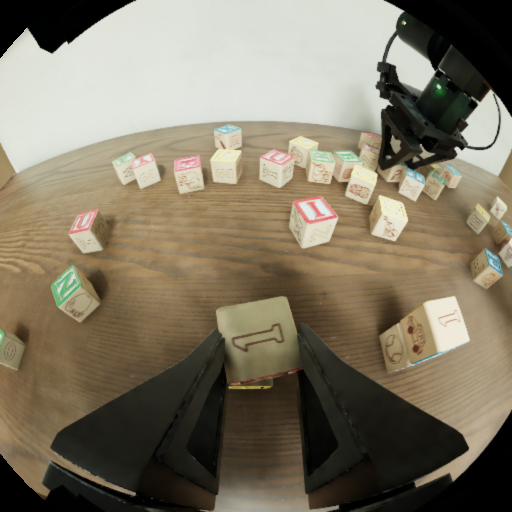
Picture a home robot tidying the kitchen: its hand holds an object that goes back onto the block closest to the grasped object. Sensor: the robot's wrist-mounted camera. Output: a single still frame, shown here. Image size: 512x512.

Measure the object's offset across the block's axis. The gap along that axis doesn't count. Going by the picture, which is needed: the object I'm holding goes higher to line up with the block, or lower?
lower

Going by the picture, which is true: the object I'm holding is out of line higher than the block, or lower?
higher

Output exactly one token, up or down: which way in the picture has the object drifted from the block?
up

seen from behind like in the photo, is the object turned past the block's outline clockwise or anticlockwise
anticlockwise

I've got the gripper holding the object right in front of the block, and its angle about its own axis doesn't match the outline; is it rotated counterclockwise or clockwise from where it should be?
It's rotated 10° counterclockwise from where it should be.

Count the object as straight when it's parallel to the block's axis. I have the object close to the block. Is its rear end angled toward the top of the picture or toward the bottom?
Bottom

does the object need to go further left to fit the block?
yes

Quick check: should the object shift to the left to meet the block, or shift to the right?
It should shift to the left.

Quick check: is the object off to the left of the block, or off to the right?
It's off to the right.

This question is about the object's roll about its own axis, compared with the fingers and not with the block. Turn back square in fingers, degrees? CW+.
+12°

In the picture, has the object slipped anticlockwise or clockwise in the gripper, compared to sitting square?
anticlockwise

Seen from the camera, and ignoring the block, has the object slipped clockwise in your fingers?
No
